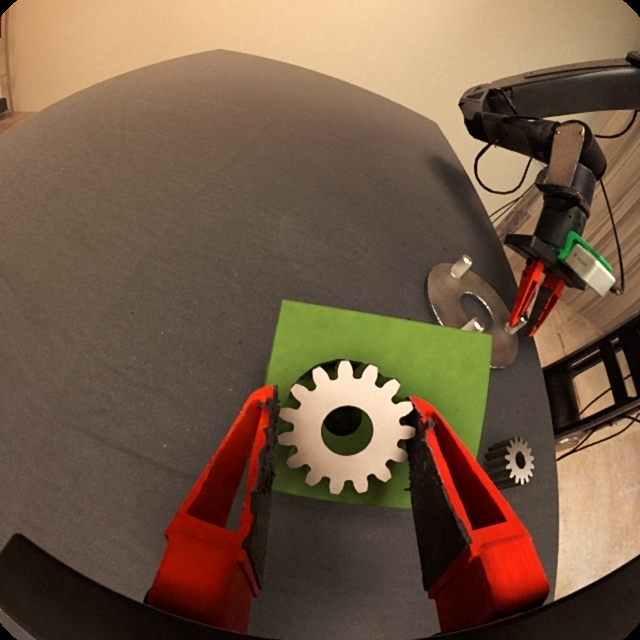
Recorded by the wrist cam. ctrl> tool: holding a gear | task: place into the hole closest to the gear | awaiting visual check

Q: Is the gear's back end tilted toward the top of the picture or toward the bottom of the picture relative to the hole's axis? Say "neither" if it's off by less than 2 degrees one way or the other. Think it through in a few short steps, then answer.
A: Leading end at (342, 416)
20 mm back along its center line: (346, 427)
If it were straight, that would be at (345, 423)
The difference has a component of 3.5 px toward the bottom of the picture
At about 3.11 px/mm, that's 3.5 / 3.11 = 1.1 mm
Its back end leans asin(1.1 / 20) = 3° that way, so its leading end points toward the top of the picture
Answer: down
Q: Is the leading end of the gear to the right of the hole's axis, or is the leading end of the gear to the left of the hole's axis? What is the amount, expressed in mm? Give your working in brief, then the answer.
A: Leading end at (342, 416), hole at (341, 415)
Gap along the axis ≈ 2.4 mm
Pushed straight in, it lands at (342, 416)
Its miss has a component of 0.3 px to the right
Scale that way ≈ 2.6 px/mm
Offset = 0.3 / 2.6 = 0.1 mm
Answer: right, 0.1 mm
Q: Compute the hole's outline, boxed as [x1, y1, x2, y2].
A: [285, 358, 397, 469]
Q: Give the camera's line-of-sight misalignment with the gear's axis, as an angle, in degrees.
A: 10 degrees
